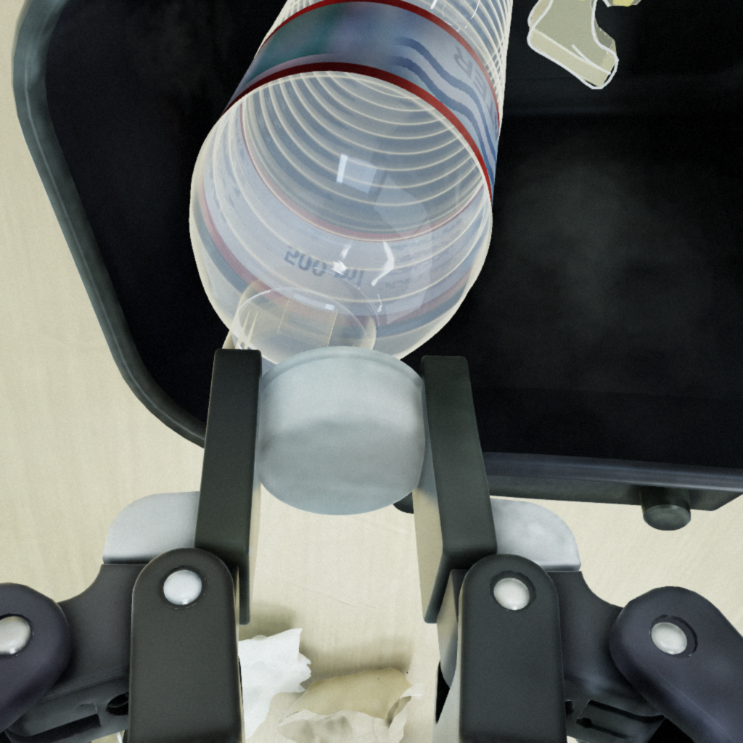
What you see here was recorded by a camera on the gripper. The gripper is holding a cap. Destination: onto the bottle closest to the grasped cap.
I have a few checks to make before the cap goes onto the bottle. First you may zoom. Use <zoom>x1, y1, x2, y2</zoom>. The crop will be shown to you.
<zoom>130, 220, 530, 620</zoom>
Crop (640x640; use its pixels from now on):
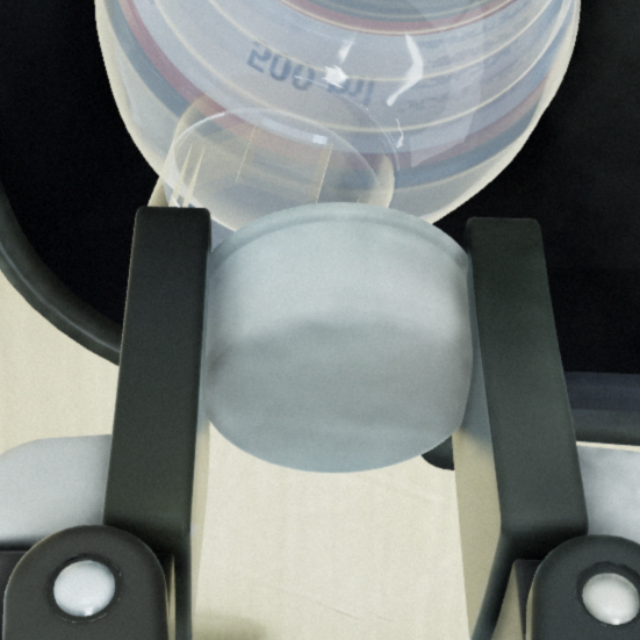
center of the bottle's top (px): (256, 251)
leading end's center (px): (337, 301)
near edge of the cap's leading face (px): (369, 202)
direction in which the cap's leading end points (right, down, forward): [-0.04, -0.73, 0.68]
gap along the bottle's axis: 8 mm
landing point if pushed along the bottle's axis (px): (350, 245)
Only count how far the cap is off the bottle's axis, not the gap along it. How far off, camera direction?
5 mm too close to the camera.
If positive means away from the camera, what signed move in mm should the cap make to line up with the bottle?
+5 mm
